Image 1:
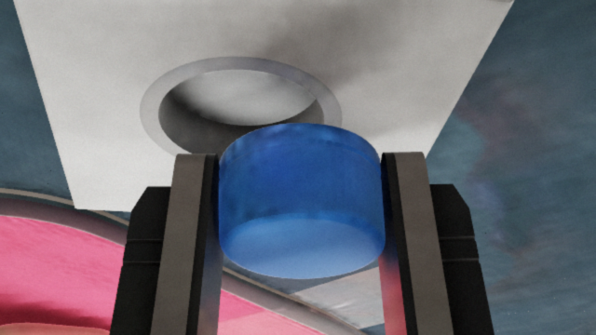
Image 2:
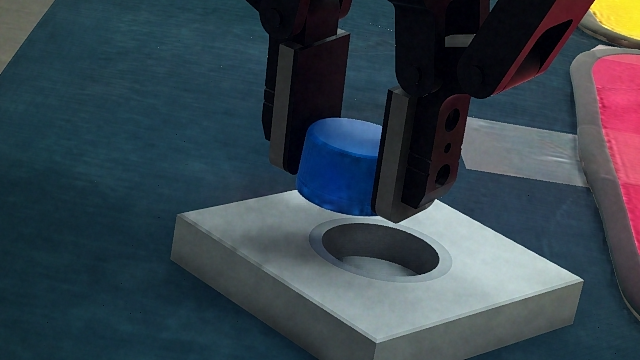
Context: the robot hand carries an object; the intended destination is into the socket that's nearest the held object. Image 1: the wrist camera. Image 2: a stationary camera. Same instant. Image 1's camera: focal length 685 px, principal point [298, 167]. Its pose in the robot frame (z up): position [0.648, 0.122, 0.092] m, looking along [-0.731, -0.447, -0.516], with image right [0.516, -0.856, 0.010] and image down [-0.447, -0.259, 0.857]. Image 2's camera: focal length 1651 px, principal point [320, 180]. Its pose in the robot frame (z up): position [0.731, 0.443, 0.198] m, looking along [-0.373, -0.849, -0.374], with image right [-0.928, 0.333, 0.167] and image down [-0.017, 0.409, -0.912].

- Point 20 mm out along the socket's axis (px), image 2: [394, 182]
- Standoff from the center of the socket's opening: 12 mm
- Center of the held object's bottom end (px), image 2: [348, 195]
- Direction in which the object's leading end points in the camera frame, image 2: [-0.18, 0.91, 0.37]
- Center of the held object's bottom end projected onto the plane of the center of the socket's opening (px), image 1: [299, 111]
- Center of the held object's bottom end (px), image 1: [300, 165]
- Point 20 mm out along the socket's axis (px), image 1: [238, 211]

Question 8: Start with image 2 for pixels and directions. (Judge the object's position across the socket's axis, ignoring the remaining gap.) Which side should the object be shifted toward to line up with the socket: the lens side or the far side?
the lens side

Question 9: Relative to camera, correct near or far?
Near
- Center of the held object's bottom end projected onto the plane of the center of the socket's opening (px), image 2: [340, 235]
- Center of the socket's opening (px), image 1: [242, 122]
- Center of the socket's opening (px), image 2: [380, 248]
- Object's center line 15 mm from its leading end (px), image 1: [300, 239]
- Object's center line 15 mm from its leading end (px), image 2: [358, 144]
